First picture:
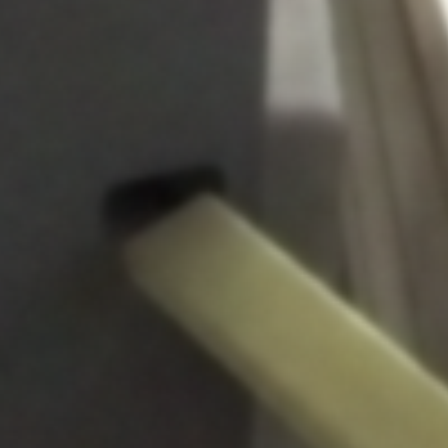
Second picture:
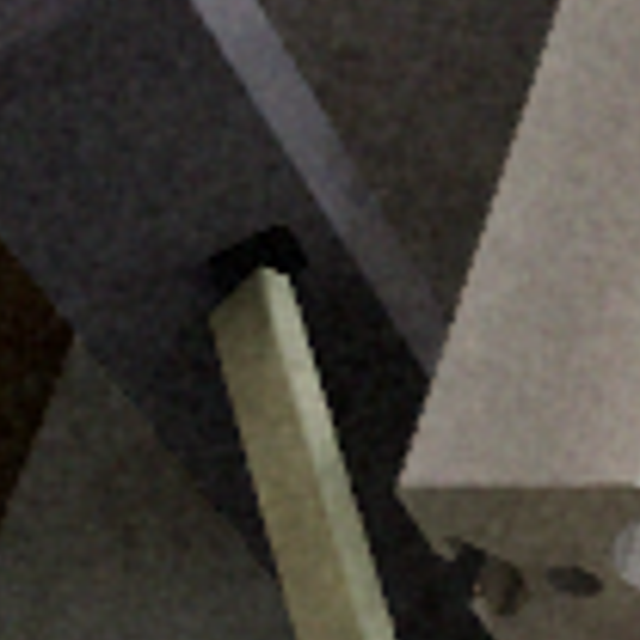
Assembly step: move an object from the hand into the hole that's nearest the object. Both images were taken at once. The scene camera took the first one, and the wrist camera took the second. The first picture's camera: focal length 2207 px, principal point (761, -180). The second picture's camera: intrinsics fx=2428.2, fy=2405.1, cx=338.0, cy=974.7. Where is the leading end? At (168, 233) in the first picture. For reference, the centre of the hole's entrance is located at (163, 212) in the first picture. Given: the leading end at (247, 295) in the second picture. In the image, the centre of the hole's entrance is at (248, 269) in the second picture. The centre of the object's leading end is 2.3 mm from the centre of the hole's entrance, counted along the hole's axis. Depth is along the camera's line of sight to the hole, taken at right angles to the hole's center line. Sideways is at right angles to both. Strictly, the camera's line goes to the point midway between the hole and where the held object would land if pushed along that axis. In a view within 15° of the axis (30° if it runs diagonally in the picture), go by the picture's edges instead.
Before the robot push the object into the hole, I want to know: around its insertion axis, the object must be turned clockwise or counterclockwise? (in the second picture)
Clockwise

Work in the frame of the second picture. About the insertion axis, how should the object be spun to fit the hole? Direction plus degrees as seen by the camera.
CW 24°

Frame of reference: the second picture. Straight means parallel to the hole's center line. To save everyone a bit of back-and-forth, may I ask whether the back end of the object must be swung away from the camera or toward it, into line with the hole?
Toward

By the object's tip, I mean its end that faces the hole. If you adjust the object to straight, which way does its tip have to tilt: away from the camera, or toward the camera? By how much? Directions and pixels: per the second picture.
Away from the camera, 6 degrees

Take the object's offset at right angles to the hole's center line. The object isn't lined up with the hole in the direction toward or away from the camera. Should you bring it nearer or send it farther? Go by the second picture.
Nearer

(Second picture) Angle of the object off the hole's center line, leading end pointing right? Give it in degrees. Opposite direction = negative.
-1
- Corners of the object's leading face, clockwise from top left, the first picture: (113, 242), (206, 184), (221, 223), (130, 282)
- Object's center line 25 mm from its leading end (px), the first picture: (350, 392)
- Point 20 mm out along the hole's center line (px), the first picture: (308, 304)
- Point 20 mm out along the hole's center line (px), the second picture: (287, 422)
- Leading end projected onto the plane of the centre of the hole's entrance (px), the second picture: (243, 278)
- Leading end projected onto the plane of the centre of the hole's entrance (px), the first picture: (153, 223)
